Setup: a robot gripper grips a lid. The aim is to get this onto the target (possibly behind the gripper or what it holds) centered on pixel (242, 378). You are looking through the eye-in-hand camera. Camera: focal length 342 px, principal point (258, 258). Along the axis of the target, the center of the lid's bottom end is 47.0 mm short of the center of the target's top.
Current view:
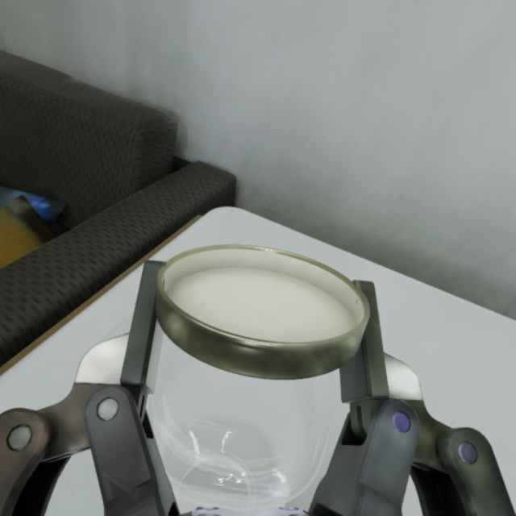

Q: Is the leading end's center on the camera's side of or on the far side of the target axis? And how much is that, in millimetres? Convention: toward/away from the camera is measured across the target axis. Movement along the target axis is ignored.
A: camera's side, 3.7 mm

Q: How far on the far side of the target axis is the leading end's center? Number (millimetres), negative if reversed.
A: -3.7

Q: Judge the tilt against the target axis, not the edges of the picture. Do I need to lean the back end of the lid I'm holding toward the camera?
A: Yes.

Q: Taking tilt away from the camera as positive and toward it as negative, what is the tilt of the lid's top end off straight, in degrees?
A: +18°

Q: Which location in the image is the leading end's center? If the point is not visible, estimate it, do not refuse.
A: (259, 311)

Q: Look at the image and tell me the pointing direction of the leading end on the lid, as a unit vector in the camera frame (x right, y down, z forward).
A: [-0.15, 0.92, 0.36]

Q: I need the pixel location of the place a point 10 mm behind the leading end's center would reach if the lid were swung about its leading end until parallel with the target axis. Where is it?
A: (264, 290)

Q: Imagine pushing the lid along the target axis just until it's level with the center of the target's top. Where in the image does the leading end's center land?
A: (241, 386)

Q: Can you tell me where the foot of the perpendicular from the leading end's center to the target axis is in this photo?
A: (260, 303)
